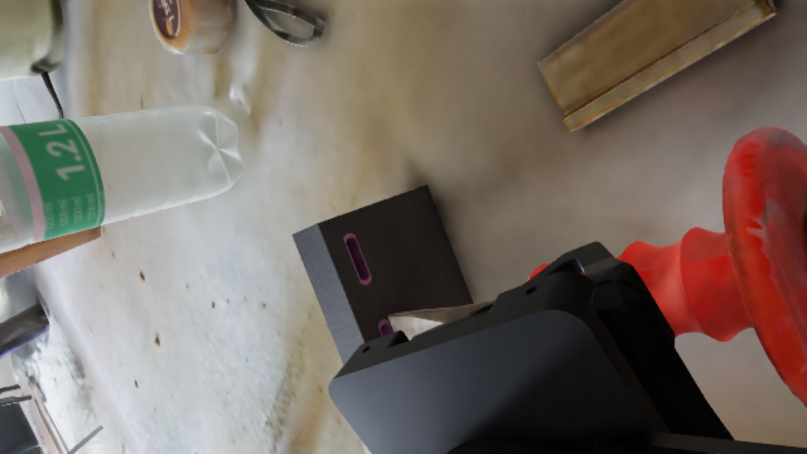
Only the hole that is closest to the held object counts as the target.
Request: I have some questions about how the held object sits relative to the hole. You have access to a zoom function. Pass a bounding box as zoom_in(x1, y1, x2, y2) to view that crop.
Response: zoom_in(330, 250, 460, 380)
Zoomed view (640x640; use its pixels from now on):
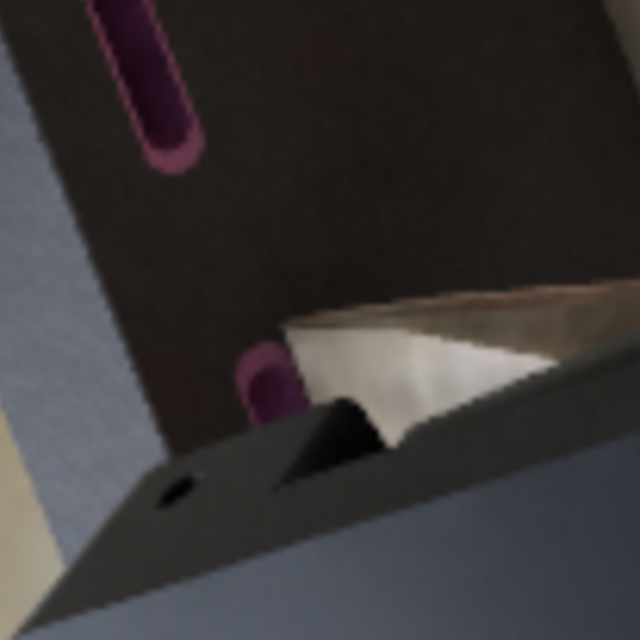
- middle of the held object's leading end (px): [323, 420]
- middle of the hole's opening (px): [303, 470]
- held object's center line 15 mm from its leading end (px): [402, 408]
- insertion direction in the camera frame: [-0.67, 0.24, 0.70]
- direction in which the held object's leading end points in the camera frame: [-0.58, 0.25, 0.78]
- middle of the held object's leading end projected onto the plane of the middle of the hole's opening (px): [294, 425]
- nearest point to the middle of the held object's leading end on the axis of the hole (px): [332, 466]

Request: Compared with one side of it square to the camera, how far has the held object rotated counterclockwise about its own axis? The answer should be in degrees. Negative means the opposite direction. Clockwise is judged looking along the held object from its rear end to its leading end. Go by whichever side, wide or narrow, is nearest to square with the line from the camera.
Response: 17.1

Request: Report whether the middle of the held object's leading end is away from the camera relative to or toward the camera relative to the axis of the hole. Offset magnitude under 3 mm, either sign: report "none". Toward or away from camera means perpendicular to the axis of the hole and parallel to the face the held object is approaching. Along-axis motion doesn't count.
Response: none

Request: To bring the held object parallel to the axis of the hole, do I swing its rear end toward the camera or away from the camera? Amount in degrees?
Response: away, 6.9°

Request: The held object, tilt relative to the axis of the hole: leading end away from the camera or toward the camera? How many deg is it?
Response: away, 6.9°
